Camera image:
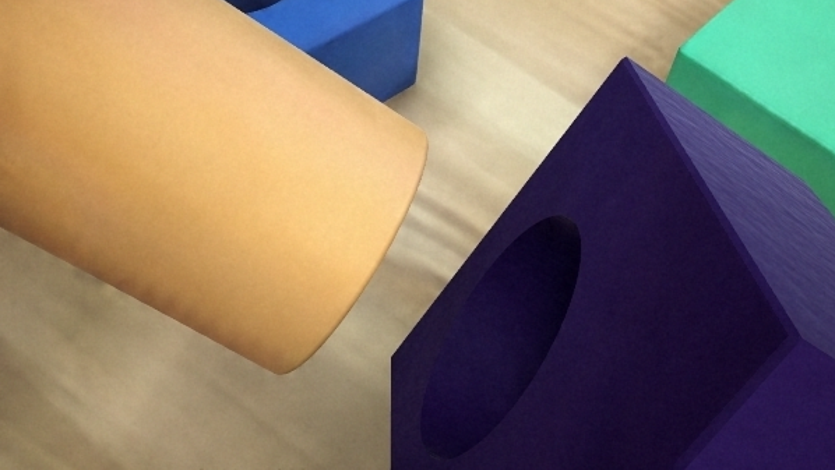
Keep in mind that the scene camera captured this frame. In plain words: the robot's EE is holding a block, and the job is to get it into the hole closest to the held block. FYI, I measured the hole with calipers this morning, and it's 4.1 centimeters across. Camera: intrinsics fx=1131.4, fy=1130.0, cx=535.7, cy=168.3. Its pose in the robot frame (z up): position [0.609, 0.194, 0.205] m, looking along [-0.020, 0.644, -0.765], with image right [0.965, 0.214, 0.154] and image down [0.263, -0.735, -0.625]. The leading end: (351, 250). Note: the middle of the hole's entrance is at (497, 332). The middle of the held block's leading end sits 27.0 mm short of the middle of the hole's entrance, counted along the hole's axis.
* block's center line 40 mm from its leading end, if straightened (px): (85, 97)
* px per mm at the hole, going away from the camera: 2.4
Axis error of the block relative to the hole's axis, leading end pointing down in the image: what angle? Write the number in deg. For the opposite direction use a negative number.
0
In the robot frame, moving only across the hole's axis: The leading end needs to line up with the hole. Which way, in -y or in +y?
+y
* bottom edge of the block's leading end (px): (277, 374)
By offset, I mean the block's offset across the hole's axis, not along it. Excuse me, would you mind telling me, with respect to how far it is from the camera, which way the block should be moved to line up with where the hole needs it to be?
Farther from the camera
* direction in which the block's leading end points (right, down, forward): [0.80, 0.52, 0.31]
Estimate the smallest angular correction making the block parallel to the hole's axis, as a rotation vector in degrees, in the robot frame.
[0, 0, 1]
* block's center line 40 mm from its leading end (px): (85, 96)
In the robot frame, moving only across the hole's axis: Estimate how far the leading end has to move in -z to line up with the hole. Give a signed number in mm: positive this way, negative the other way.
4.0
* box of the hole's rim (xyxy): [420, 215, 581, 459]
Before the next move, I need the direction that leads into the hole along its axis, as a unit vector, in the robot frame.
[0.90, 0.00, -0.44]
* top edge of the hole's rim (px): (563, 215)
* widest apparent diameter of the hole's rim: 276 px
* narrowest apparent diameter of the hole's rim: 97 px
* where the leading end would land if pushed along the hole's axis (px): (508, 340)
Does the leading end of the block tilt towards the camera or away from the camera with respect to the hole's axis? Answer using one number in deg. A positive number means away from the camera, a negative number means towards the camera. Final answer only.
-1
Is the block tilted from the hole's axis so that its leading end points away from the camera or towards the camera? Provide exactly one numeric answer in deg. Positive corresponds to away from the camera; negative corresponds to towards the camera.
-1
